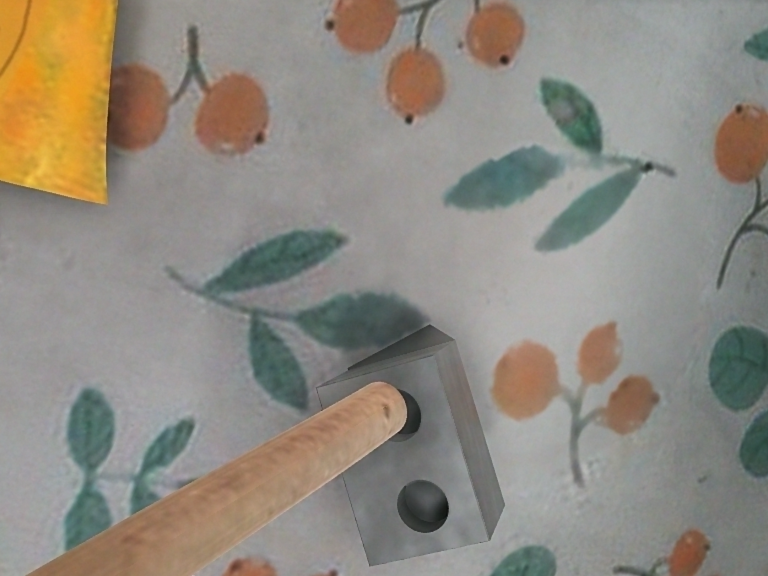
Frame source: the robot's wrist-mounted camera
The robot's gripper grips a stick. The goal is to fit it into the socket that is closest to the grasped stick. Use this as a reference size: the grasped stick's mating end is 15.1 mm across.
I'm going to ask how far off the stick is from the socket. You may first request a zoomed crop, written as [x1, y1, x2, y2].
[250, 250, 470, 470]
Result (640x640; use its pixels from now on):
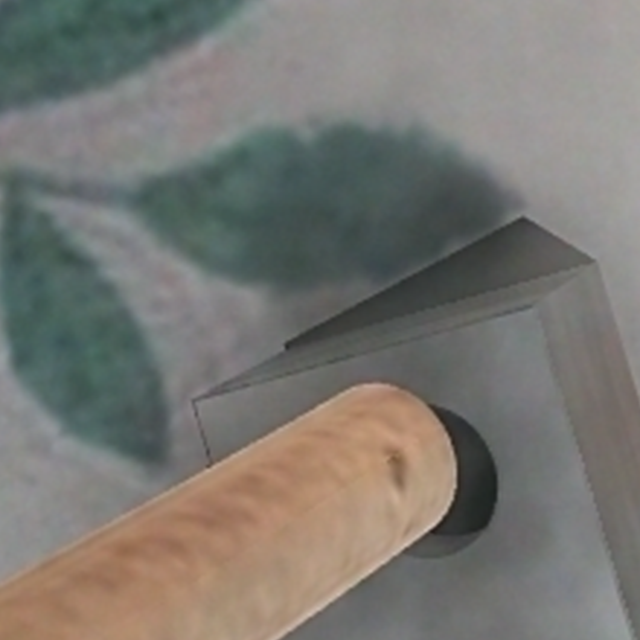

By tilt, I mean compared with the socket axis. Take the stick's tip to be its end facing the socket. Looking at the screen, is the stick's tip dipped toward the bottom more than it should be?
No

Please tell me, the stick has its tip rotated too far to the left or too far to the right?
Too far to the right.

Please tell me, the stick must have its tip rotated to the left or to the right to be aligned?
To the left.

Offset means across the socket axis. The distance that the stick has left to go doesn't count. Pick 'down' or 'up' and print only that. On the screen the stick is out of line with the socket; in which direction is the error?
up
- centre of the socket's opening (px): (422, 481)
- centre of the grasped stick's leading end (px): (388, 459)
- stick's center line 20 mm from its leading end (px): (286, 525)
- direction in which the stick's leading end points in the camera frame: [0.44, -0.17, 0.88]
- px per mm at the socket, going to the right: 9.7
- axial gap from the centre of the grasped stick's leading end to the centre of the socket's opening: 17.8 mm
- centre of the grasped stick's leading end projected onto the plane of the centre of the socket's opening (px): (434, 424)
